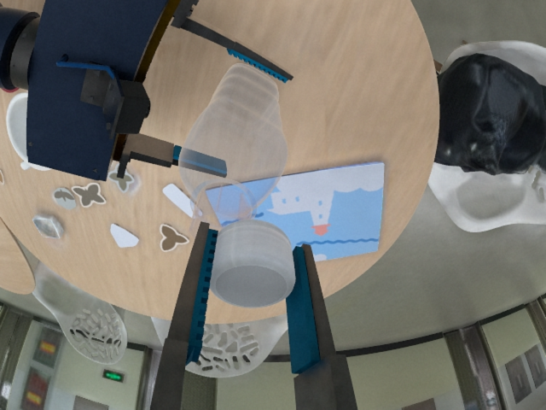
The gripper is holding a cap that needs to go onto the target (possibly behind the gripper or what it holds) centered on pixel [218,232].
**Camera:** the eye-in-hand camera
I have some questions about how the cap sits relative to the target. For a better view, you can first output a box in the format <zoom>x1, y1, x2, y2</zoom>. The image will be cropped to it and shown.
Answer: <zoom>160, 160, 350, 350</zoom>
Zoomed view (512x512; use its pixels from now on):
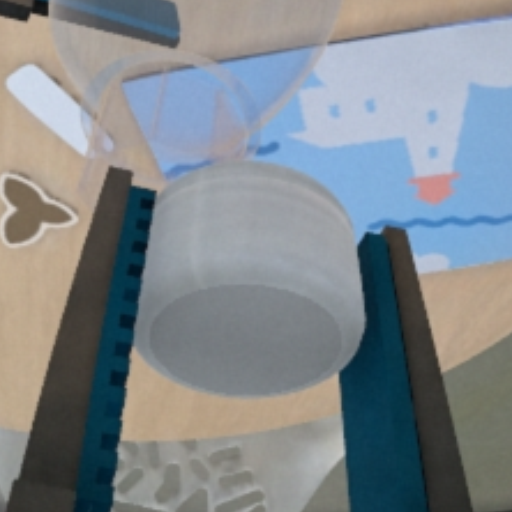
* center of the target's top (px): (157, 196)
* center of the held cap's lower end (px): (247, 232)
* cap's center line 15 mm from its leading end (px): (245, 307)
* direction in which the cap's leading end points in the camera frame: [-0.04, -0.59, 0.81]
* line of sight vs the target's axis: 48 degrees
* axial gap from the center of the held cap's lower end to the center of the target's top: 7.6 mm
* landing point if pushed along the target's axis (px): (248, 197)
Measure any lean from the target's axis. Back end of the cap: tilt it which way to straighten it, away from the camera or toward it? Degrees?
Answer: Away from the camera, 5°
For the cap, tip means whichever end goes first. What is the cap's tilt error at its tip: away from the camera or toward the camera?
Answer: The tip is off by 5° away from the camera.
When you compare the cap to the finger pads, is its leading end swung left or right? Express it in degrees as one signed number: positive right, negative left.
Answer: 0
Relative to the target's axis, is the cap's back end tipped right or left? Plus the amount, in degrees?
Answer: 0 degrees
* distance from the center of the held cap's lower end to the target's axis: 15.0 mm
